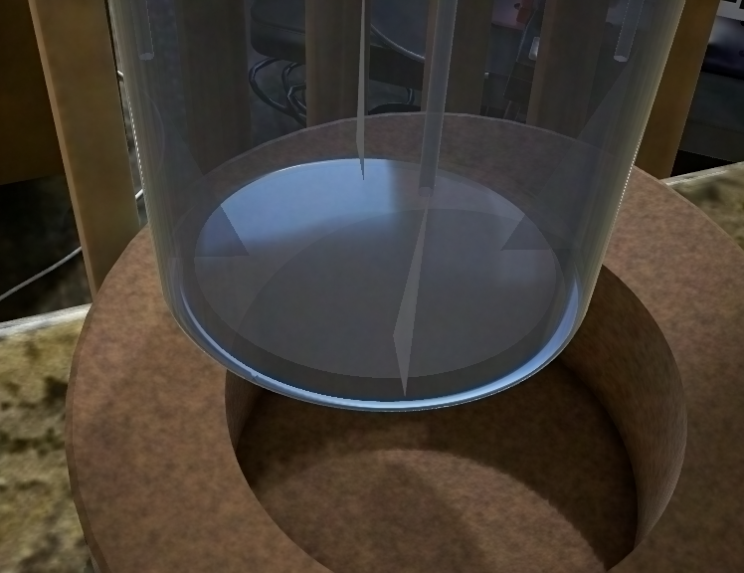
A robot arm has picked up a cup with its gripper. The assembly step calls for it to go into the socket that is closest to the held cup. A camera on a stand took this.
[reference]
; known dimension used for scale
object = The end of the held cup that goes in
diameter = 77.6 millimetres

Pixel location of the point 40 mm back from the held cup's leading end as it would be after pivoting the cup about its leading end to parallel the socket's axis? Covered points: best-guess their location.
(394, 102)
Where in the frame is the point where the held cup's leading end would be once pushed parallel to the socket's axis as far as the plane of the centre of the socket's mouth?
(370, 321)
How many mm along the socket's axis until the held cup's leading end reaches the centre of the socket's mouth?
15.6 mm
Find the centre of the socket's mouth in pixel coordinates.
(459, 387)
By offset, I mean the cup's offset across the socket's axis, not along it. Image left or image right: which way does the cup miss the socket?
Image left
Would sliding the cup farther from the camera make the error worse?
Yes
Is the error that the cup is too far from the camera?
Yes
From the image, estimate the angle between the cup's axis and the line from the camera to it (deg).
53°
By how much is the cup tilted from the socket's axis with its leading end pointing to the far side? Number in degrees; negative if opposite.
-15
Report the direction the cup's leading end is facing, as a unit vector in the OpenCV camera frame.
[-0.08, 0.78, 0.62]
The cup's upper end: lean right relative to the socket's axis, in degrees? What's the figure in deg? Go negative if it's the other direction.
-3
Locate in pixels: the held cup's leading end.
(376, 269)
